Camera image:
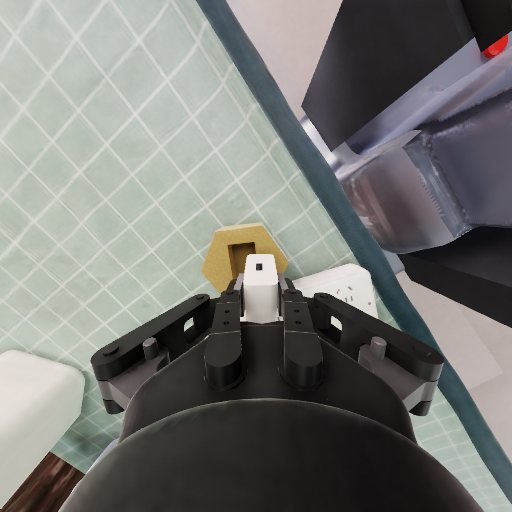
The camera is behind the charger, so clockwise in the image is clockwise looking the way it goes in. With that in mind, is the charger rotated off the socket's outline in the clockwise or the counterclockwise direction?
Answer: It's rotated off in the clockwise direction.

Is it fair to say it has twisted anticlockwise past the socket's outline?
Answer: No

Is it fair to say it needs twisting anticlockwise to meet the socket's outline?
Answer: Yes

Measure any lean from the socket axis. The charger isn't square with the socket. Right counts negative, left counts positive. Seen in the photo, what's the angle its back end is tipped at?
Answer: -2°

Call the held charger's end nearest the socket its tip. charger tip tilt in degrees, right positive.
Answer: -2

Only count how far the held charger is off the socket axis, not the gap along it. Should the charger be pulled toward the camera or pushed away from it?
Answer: pulled

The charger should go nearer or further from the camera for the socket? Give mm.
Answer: Nearer, 4.2 mm.

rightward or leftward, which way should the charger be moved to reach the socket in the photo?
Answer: leftward

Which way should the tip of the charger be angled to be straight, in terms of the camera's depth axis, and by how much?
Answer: Away from the camera, 11°

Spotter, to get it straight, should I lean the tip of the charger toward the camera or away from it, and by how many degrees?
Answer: Away from the camera, 11°

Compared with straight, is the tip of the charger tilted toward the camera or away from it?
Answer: The tip is tilted 11° toward the camera.
